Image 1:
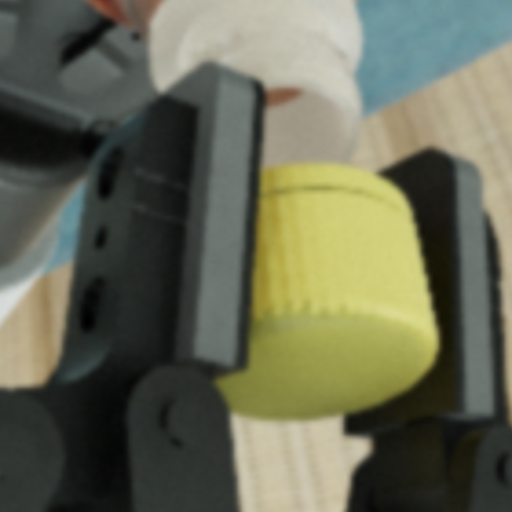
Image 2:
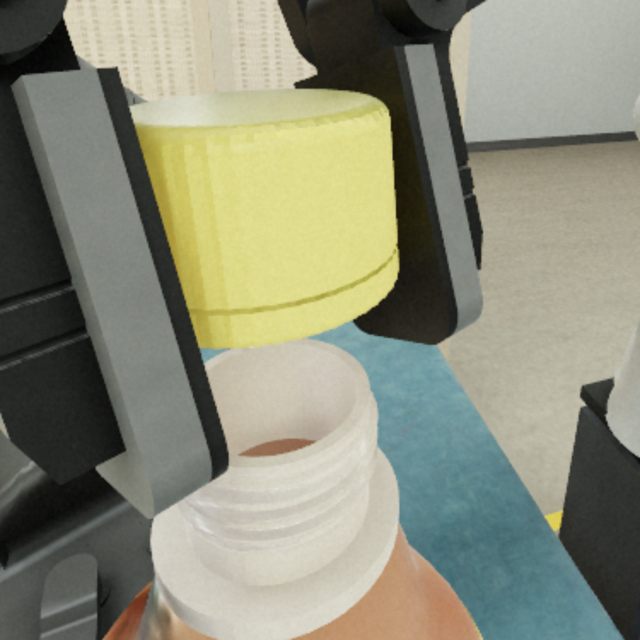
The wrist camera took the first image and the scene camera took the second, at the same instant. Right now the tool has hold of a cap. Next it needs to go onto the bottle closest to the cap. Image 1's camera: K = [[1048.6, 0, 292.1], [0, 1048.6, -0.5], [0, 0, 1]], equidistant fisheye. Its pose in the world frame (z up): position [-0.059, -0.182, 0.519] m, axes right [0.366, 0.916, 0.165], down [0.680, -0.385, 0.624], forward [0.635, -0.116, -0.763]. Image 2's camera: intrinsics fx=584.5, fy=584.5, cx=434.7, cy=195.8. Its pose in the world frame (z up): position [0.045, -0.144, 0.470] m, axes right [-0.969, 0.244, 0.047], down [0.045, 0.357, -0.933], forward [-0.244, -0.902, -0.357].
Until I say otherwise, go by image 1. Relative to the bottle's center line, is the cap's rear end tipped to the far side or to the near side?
far side

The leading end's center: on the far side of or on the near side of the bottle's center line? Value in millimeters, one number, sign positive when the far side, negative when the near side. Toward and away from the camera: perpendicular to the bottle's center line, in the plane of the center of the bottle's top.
0
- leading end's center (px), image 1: (294, 231)
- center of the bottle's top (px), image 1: (275, 143)
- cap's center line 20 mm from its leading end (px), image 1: (313, 366)
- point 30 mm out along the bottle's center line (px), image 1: (313, 317)
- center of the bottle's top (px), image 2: (274, 392)
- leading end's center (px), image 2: (270, 282)
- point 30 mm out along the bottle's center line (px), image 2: (260, 174)
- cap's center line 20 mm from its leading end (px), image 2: (250, 116)
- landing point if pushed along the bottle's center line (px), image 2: (277, 393)
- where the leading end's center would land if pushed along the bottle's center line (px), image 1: (275, 141)
